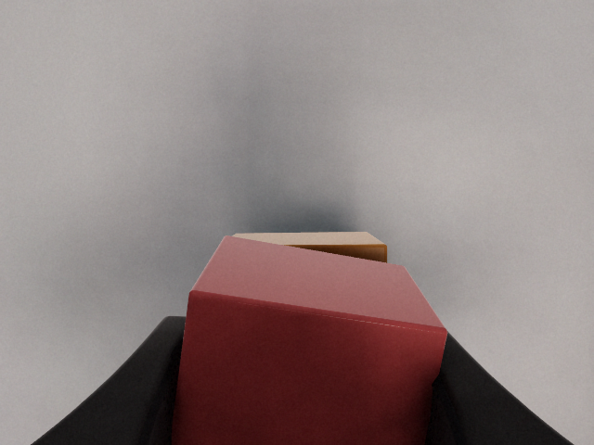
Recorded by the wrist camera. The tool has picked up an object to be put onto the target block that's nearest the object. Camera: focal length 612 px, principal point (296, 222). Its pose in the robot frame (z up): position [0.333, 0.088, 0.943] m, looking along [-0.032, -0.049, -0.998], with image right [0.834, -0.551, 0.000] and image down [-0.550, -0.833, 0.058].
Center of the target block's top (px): (302, 329)
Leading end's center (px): (301, 336)
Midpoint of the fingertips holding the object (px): (302, 346)
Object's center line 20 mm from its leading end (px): (301, 374)
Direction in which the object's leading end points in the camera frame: [0.01, -0.18, 0.98]
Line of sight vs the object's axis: 21.0°
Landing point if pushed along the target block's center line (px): (300, 327)
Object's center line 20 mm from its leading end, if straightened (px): (301, 361)
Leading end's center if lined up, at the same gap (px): (303, 337)
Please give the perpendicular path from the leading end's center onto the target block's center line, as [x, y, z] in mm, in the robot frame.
[0.2, -0.6, 0.0]
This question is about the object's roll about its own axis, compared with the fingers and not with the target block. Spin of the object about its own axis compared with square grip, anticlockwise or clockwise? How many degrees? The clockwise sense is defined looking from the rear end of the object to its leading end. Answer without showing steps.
7.8° clockwise
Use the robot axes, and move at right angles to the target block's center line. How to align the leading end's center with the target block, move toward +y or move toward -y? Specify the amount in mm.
0.6 mm -y
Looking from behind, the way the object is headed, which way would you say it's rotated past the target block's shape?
Clockwise.
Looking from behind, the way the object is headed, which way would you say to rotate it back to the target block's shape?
Counterclockwise.
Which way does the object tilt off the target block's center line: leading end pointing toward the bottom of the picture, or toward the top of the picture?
Up
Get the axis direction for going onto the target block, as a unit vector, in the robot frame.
[0.00, 0.00, -1.00]
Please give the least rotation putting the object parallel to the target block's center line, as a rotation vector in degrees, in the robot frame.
[-6, 4, 0]
